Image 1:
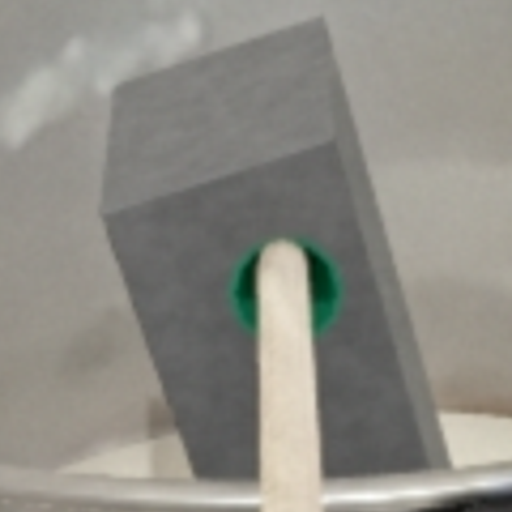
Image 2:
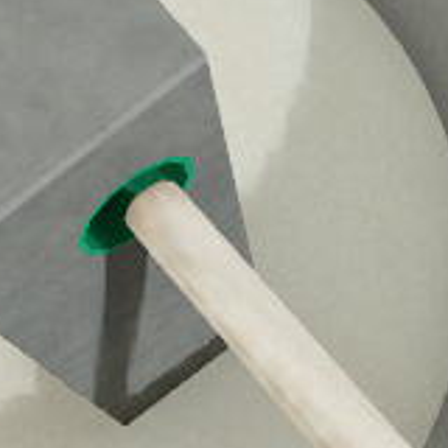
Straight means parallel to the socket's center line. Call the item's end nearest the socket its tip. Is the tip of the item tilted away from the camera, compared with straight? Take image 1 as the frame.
Yes
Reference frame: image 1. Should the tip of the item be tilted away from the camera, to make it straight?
No
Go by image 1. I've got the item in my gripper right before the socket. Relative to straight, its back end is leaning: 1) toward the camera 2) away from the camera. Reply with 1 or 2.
1
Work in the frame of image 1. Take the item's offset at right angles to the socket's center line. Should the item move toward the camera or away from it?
away
